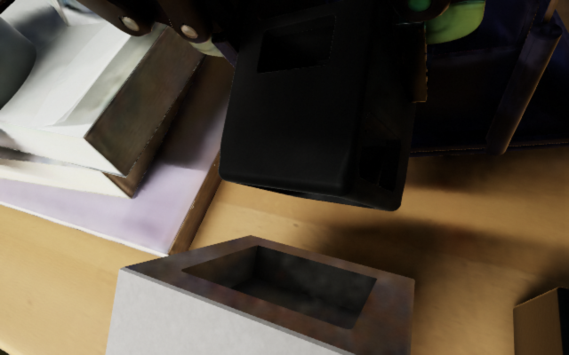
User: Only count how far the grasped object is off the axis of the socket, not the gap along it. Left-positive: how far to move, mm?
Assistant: 2.2 mm

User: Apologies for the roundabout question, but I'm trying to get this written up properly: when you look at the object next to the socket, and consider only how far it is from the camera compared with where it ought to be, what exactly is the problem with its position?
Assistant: It's too far from the camera

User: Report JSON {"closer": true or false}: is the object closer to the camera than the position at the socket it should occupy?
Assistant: {"closer": false}

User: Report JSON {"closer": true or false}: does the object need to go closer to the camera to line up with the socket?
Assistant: {"closer": true}

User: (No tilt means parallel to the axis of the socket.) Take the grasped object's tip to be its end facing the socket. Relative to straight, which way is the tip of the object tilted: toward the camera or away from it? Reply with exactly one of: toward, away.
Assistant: toward
